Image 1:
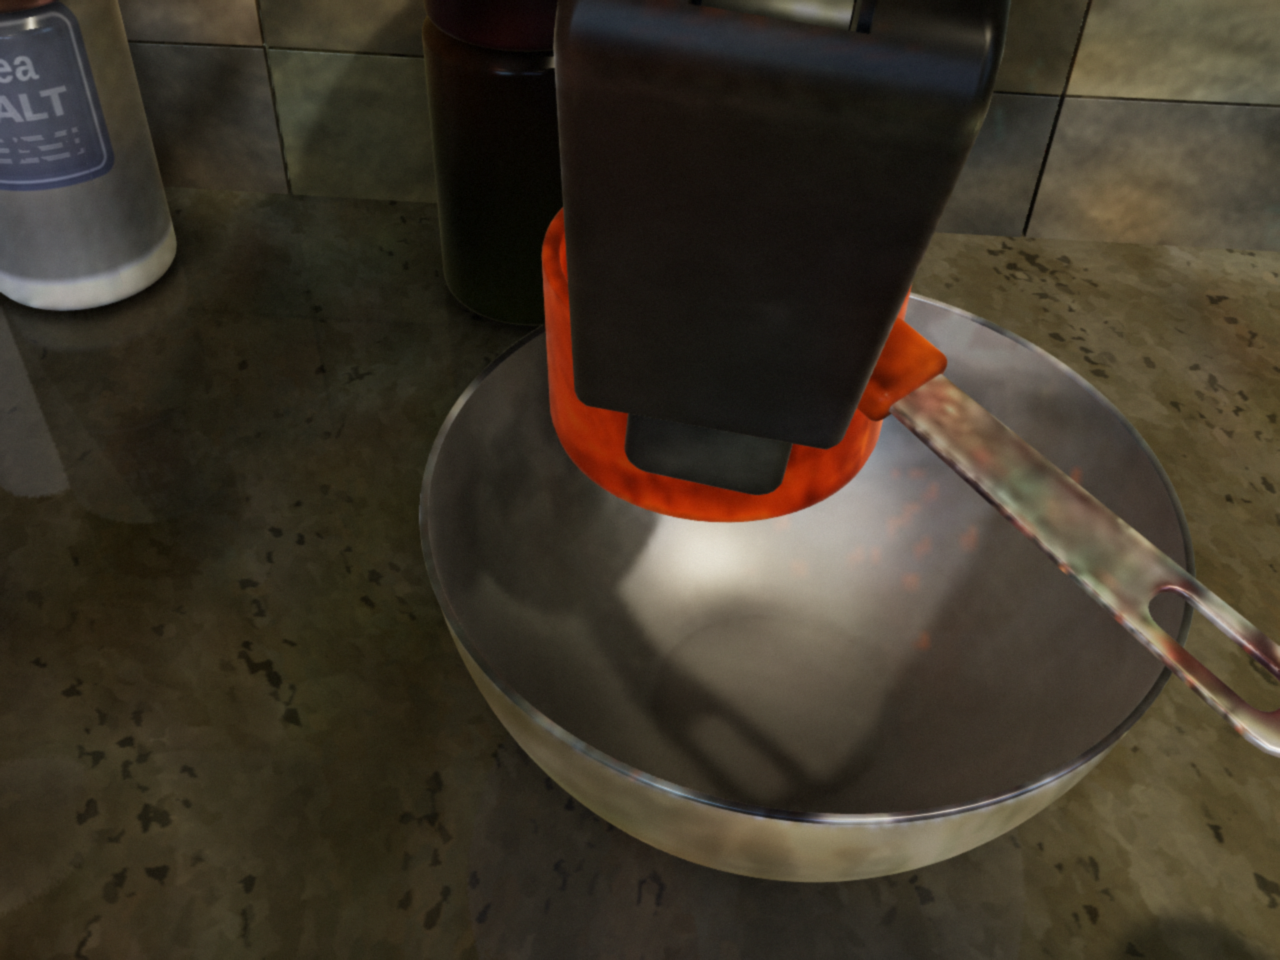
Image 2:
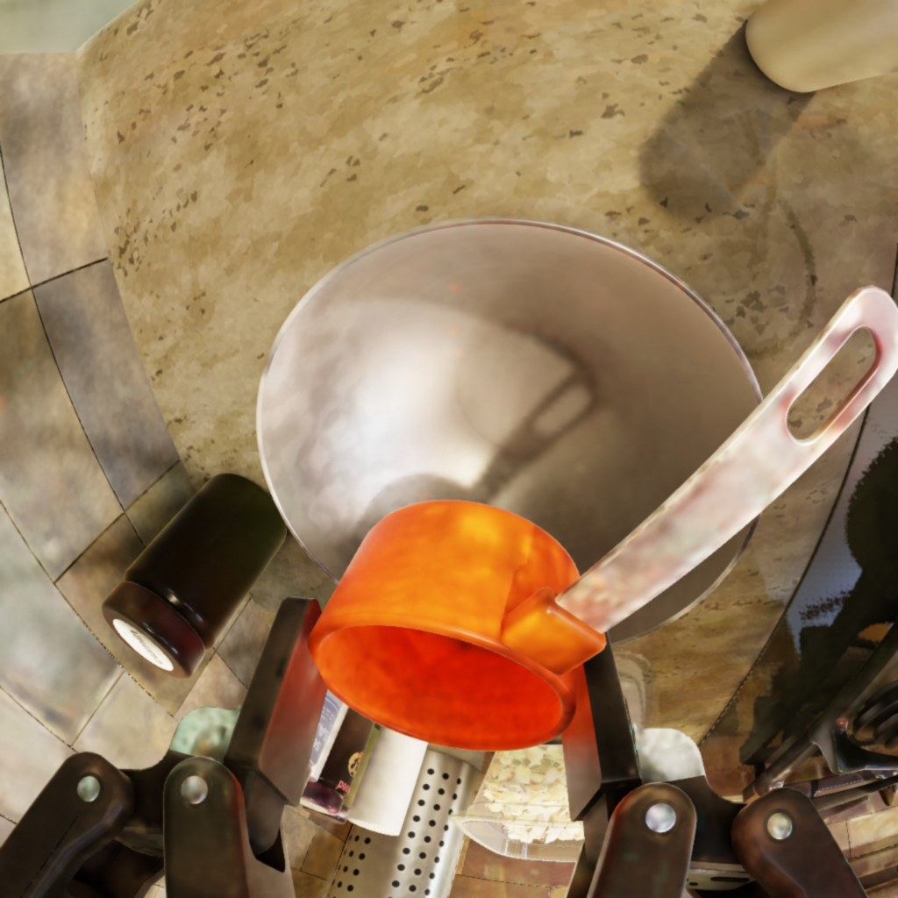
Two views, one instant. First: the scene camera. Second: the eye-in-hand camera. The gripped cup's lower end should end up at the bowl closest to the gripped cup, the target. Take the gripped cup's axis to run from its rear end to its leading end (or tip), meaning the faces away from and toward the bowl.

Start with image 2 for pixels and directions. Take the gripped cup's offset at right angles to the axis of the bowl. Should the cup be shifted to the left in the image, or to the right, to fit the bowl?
It should be shifted to the right.
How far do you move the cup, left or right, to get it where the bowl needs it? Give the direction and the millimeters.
1.6 mm right
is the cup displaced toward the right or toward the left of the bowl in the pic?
toward the left
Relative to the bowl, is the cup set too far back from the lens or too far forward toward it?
Too far back from the lens, 15.9 mm.
